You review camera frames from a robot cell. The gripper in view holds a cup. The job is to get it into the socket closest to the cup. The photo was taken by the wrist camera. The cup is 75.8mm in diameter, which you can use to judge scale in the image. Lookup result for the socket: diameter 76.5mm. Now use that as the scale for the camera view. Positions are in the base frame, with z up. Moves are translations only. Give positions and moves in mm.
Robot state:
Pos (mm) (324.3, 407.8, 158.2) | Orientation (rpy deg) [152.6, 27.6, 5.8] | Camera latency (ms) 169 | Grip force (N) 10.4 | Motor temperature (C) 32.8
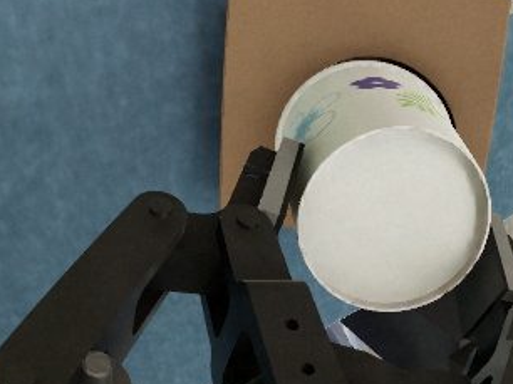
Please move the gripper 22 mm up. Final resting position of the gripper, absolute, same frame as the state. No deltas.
(324.3, 407.8, 180.2)
